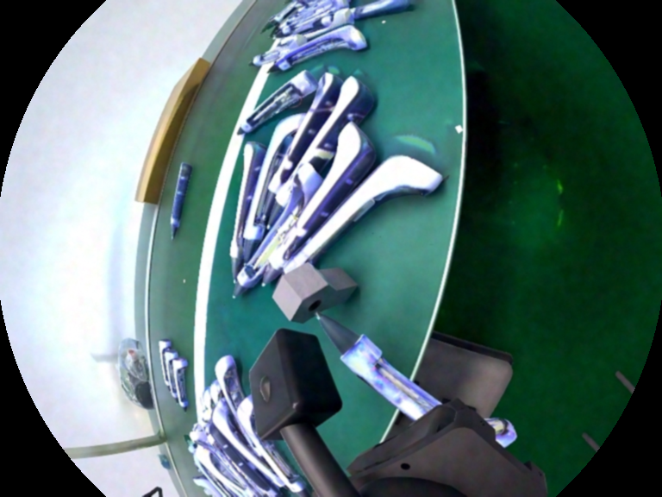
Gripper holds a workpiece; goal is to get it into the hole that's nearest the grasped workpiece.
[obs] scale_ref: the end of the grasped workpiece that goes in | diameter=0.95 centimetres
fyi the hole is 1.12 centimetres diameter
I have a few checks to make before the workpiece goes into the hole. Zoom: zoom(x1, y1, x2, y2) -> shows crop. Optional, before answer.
zoom(270, 270, 370, 370)
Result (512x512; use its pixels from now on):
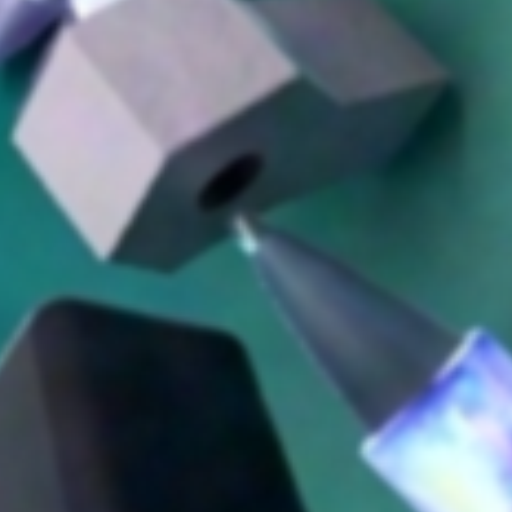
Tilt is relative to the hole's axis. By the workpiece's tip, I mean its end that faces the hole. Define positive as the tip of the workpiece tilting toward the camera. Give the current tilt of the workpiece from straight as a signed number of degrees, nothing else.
11
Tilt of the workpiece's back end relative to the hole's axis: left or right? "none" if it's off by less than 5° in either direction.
Right
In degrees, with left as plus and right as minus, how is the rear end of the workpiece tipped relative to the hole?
-7°
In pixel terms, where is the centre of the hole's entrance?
(230, 182)
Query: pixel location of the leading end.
(233, 214)
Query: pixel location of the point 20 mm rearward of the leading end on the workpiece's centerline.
(347, 317)
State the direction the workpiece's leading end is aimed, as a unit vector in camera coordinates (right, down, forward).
[-0.74, -0.61, 0.29]
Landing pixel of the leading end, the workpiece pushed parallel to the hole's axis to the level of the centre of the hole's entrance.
(216, 195)
